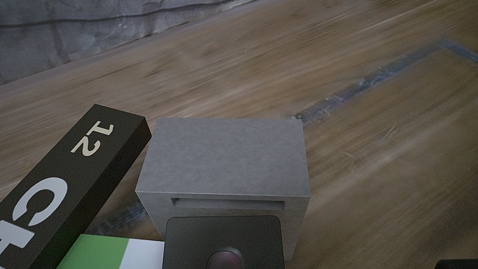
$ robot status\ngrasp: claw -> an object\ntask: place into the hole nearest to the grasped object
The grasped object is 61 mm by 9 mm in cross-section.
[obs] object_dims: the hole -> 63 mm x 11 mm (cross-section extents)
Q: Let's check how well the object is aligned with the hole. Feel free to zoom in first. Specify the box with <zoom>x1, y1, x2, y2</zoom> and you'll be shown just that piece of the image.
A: <zoom>80, 29, 320, 269</zoom>
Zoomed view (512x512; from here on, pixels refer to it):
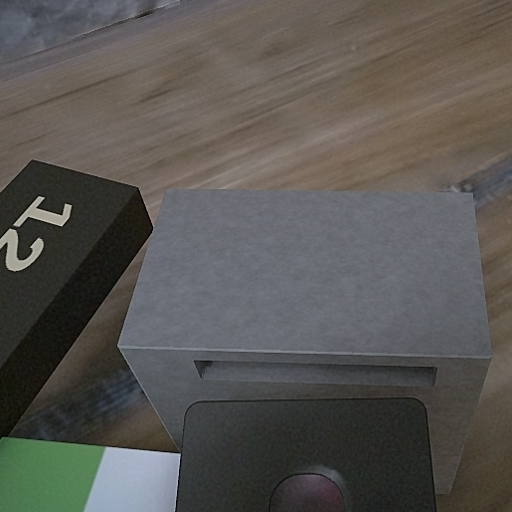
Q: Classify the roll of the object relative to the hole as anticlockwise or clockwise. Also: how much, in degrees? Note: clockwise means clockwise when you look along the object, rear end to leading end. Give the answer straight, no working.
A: 4.3 deg clockwise
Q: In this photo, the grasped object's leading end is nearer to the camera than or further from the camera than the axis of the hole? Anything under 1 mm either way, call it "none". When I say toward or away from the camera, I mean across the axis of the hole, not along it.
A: further
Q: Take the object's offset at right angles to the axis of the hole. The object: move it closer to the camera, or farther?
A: Closer
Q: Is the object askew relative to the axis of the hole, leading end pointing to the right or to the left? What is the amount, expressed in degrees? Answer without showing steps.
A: 5.0 deg left
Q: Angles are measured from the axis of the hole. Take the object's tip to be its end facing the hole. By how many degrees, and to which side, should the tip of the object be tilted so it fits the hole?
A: 5.0° to the right
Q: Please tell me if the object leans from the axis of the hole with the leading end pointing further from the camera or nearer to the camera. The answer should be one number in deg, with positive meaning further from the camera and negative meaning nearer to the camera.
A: -8.8
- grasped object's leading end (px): [306, 403]
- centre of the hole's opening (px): [315, 373]
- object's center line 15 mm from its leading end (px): [306, 464]
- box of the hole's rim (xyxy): [192, 359, 437, 386]
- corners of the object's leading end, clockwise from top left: [188, 400], [422, 396], [417, 406], [194, 410]
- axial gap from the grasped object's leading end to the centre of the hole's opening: 7 mm
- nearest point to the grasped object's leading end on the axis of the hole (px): [313, 398]
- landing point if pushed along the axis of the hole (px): [308, 379]
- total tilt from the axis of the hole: 10.1 deg
